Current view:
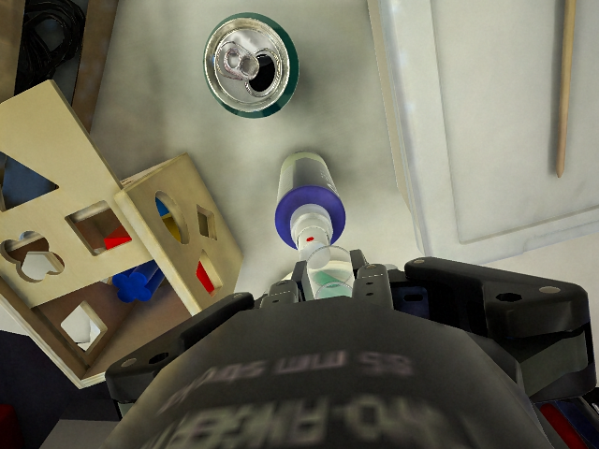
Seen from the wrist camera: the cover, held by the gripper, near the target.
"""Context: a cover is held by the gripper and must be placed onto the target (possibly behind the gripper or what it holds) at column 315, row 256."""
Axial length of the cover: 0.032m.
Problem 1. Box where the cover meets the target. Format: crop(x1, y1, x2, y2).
crop(270, 210, 380, 320)
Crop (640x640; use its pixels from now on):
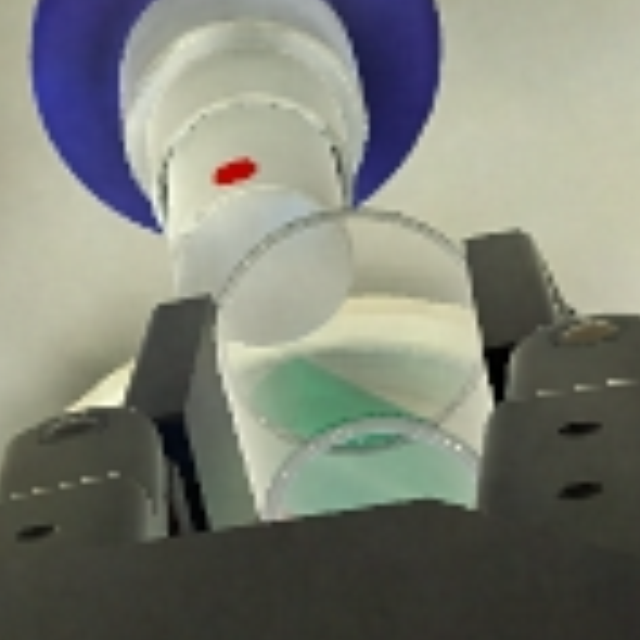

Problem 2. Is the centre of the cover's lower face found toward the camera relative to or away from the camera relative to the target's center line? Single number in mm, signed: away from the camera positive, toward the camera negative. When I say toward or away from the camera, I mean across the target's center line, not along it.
4

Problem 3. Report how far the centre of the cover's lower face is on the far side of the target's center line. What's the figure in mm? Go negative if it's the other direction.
4

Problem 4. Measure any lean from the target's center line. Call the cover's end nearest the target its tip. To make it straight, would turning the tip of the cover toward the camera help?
Yes

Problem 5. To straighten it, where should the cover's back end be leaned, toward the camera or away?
It should be leaned away from the camera.
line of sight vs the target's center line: 28.6°
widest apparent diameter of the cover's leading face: 277 px
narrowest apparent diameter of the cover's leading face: 243 px
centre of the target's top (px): [264, 271]
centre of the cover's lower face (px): [352, 331]
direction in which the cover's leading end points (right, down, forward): [0.01, -0.36, 0.93]
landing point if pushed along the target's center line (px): [345, 296]
